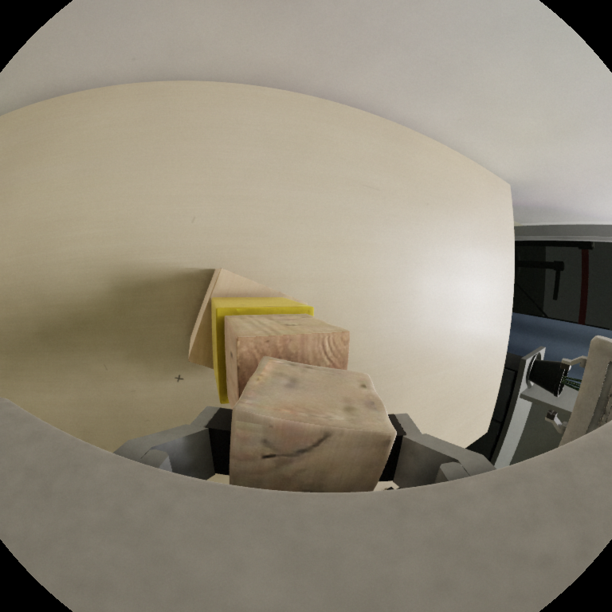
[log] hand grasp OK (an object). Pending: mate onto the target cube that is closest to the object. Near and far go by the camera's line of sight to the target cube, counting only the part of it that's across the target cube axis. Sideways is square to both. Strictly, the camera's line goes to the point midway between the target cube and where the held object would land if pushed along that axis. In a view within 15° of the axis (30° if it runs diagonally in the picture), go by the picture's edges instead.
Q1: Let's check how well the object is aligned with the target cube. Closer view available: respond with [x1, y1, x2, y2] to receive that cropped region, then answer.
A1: [180, 240, 490, 550]
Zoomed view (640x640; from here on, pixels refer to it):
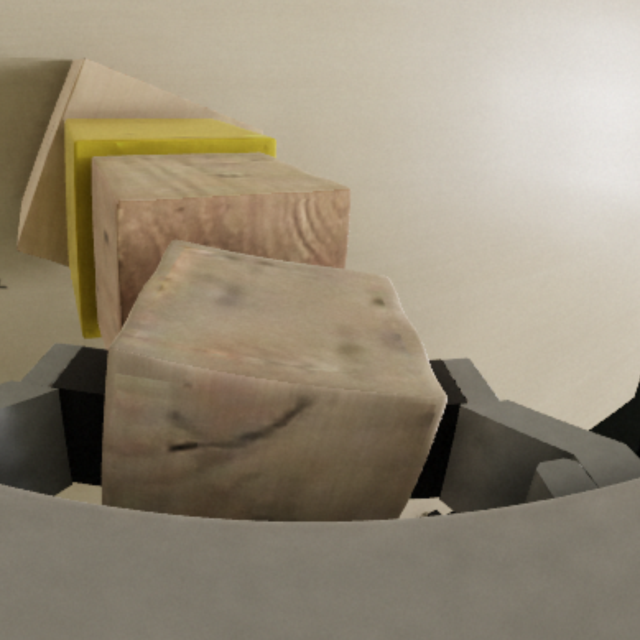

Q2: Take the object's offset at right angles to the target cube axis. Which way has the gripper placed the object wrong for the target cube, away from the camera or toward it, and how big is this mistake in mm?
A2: Away from the camera, 3 mm.

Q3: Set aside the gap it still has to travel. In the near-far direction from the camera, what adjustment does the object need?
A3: Move it nearer the camera.

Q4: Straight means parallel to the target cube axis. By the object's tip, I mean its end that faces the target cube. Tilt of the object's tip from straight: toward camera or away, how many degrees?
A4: Away, 15°

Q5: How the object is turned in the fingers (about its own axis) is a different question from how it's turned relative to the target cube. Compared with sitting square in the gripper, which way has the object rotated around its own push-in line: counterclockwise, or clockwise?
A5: It has rotated clockwise, by 8 degrees.

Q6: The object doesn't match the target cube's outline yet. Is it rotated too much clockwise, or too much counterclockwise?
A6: It's rotated too much clockwise.

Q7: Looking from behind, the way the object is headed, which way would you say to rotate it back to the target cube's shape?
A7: Counterclockwise.

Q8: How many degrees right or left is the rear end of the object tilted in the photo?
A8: 20° left.

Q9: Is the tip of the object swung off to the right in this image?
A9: Yes.

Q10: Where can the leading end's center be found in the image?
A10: (263,352)

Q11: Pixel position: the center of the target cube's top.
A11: (240,310)

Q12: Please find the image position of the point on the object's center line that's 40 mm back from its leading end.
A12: (254,501)

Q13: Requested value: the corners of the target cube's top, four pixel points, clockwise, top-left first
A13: (114,198), (353,186), (335,387), (126,426)

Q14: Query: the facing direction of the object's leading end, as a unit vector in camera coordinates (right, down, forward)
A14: [0.03, -0.13, 0.99]

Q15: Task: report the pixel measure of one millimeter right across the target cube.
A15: 4.8

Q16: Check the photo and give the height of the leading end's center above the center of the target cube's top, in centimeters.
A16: 1.2 cm

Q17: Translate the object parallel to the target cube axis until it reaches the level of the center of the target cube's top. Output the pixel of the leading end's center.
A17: (241,326)
